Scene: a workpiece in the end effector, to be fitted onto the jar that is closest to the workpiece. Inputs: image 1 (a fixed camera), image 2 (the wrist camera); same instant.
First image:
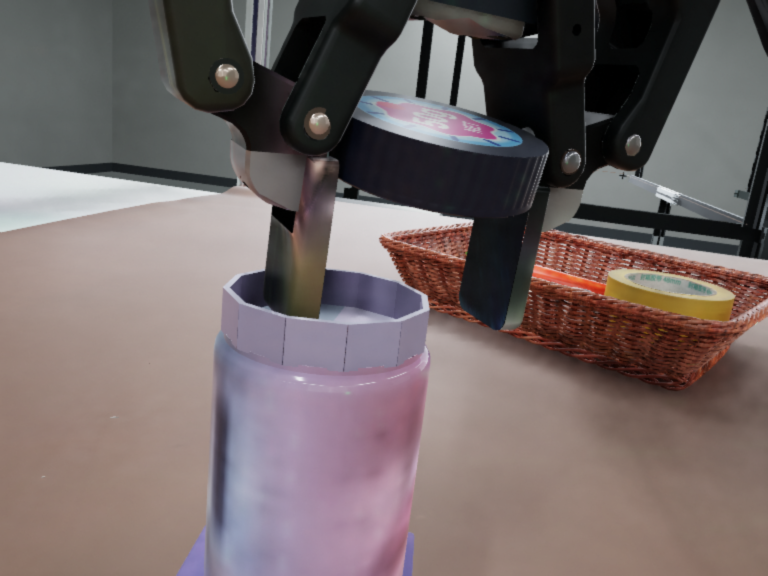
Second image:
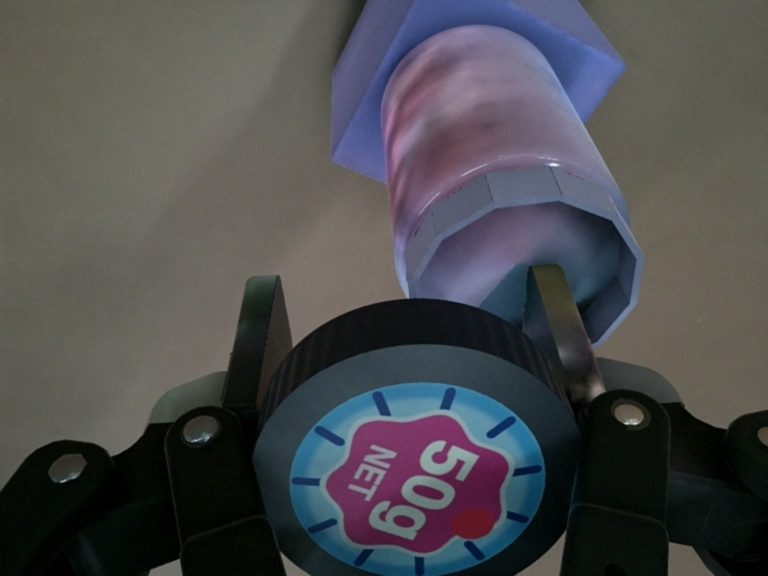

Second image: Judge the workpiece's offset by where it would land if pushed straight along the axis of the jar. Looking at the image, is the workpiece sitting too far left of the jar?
Yes

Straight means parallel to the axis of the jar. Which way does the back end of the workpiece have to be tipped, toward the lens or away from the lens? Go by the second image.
Away from the lens

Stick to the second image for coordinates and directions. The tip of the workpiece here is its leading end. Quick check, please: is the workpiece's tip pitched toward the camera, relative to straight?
No

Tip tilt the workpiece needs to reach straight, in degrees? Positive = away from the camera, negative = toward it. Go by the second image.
-13°

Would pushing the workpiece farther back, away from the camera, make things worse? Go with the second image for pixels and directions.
Yes
